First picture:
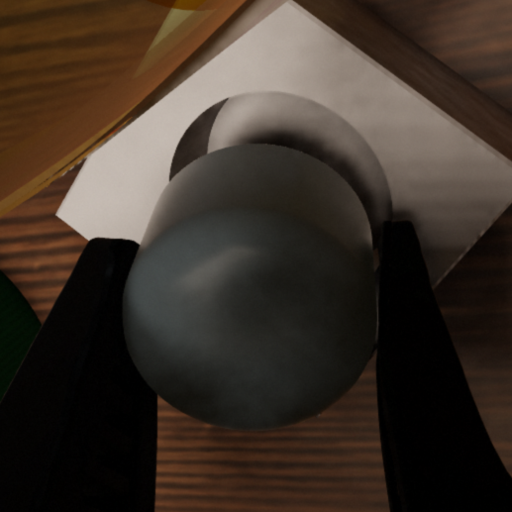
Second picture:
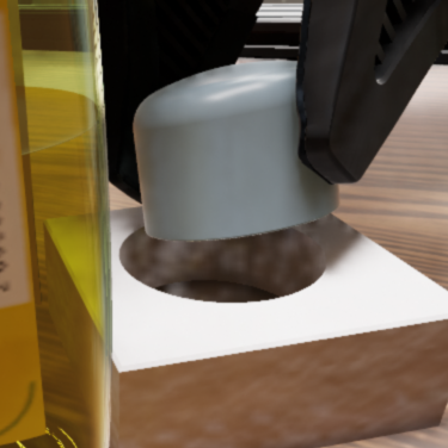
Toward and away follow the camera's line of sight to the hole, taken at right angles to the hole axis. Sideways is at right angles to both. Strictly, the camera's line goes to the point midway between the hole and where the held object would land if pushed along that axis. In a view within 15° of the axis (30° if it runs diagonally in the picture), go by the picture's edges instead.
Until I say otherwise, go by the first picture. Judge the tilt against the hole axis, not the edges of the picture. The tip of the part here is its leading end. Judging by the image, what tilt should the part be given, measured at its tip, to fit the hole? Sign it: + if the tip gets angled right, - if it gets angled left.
14.7°

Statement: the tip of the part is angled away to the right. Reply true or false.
false

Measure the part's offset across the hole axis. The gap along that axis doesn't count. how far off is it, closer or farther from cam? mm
farther, 3.9 mm
